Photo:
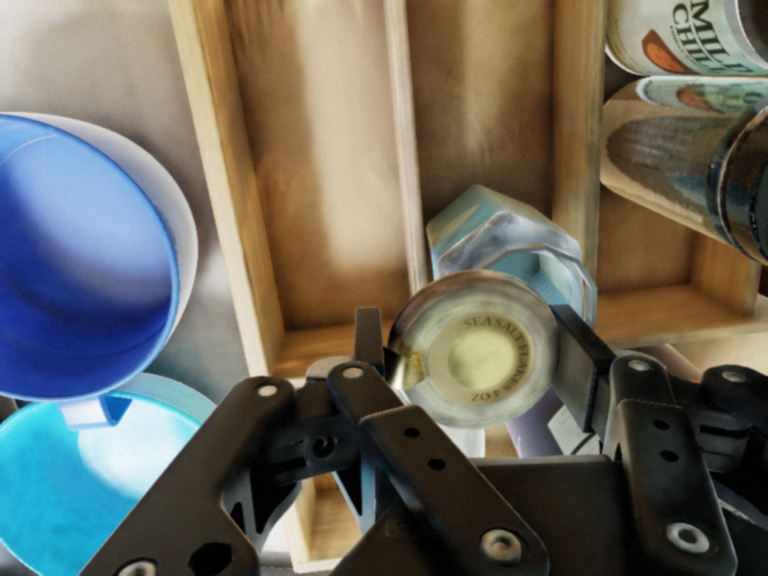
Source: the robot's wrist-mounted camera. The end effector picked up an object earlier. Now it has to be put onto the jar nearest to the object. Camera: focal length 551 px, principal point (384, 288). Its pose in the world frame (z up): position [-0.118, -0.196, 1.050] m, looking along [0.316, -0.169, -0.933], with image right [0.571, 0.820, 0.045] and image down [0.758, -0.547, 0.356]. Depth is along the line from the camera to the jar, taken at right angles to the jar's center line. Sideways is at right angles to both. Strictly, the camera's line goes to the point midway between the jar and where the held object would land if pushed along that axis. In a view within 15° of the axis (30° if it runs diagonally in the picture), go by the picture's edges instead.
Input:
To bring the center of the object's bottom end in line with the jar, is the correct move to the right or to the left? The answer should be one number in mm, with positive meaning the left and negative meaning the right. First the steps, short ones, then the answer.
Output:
Leading end at (472, 349), jar at (528, 313)
Gap along the axis ≈ 11.7 mm
Pushed straight on, it lands at (464, 331)
Its miss has a component of 64.3 px to the left
Scale that way ≈ 3.24 px/mm
Offset = 64.3 / 3.24 = 19.8 mm
=> -19.8
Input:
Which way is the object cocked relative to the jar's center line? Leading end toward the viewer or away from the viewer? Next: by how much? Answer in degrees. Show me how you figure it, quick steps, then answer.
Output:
Leading end at (472, 349)
10 mm back along its center line: (479, 366)
If it were straight, that would be at (479, 365)
The difference has a component of 0.6 px away from the viewer
At about 3.17 px/mm, that's 0.6 / 3.17 = 0.2 mm
Its tail end leans asin(0.2 / 10) = 1° that way, so its leading end points toward the viewer
=> toward, 1°
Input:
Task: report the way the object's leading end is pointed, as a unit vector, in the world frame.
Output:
[-0.02, 0.01, -1.00]
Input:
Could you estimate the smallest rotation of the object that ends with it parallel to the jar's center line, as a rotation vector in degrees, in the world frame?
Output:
[0, -1, 0]
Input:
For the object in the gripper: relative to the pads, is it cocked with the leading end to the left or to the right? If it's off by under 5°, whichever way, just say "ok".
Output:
ok
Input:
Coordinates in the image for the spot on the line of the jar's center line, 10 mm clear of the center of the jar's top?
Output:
(538, 327)
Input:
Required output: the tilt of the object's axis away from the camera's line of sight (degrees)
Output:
31°
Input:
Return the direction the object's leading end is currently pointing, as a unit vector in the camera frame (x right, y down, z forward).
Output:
[-0.05, -0.37, 0.93]
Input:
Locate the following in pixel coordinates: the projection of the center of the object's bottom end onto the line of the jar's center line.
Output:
(540, 329)
